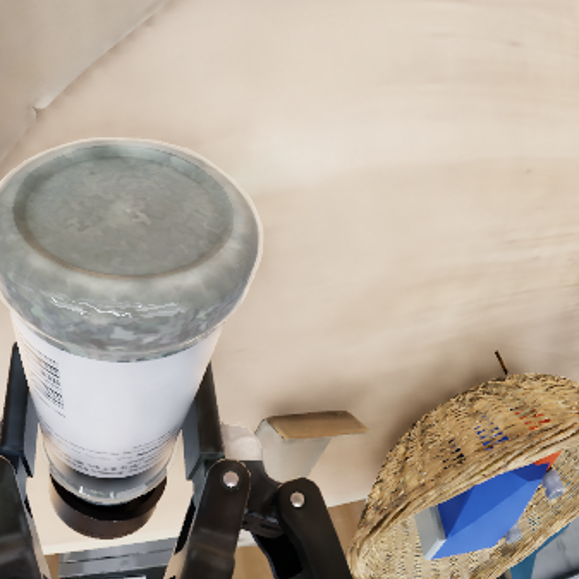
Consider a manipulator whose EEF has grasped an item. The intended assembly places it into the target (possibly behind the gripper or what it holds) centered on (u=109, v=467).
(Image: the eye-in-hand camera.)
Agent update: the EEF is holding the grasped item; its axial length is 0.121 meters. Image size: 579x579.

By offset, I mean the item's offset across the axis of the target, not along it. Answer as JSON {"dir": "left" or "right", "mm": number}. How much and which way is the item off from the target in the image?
{"dir": "left", "mm": 2}

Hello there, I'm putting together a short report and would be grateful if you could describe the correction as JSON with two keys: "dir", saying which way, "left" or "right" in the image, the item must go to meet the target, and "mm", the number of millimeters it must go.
{"dir": "right", "mm": 2}

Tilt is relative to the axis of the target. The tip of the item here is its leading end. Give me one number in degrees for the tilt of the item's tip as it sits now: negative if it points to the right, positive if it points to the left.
-3°

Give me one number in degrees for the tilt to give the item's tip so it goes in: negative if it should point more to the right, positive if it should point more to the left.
+3°

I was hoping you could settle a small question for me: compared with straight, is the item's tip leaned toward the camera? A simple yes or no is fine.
No

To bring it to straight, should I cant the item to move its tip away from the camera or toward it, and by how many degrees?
Tip toward the camera, 15°
